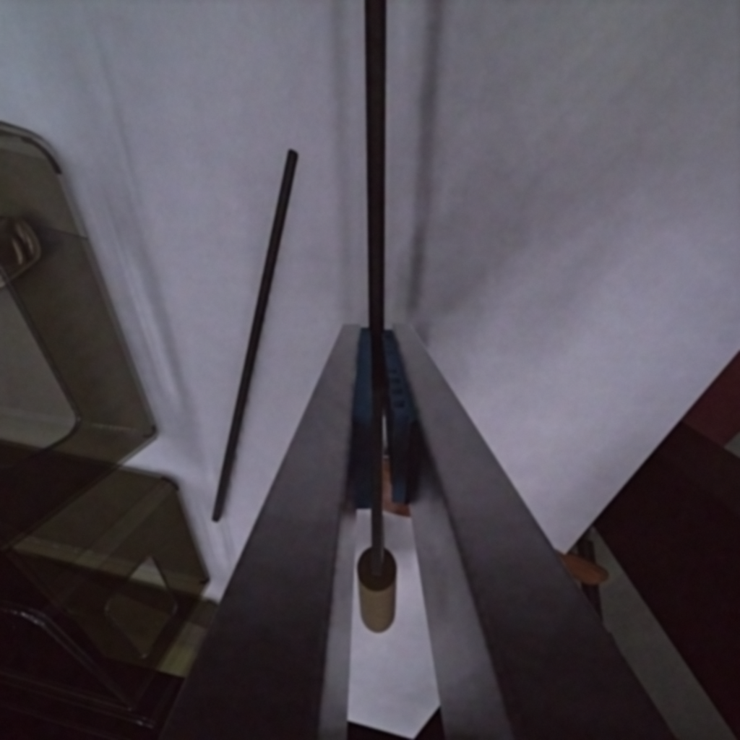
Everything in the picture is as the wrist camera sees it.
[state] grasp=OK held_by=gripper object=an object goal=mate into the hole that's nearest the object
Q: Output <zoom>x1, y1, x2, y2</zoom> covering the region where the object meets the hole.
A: <zoom>330, 510, 430, 610</zoom>
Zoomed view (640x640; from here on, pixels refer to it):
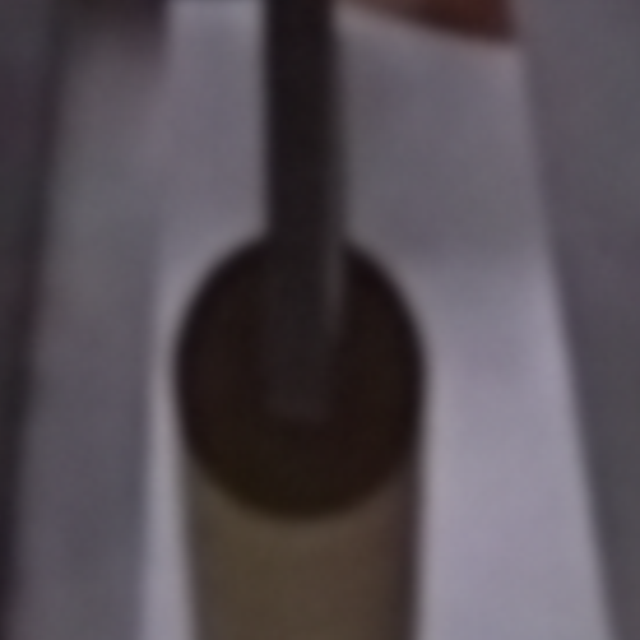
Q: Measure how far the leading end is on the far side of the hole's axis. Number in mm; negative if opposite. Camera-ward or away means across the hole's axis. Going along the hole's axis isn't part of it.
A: -2
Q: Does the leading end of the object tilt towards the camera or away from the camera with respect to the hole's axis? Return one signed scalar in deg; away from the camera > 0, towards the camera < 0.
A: 1
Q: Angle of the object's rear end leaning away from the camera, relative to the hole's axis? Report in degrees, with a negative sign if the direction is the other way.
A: -1
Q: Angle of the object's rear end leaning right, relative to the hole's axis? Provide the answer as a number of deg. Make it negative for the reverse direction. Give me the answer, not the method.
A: 1
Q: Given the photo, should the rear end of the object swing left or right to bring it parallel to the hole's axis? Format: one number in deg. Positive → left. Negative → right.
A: 1
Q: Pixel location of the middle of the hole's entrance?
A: (298, 363)
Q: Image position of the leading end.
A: (301, 380)
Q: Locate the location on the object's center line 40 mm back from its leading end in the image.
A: (301, 90)
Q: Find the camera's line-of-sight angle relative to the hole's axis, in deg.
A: 26°
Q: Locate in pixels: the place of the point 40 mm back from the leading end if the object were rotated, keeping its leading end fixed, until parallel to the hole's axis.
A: (295, 80)
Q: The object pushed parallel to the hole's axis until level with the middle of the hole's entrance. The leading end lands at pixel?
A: (301, 391)
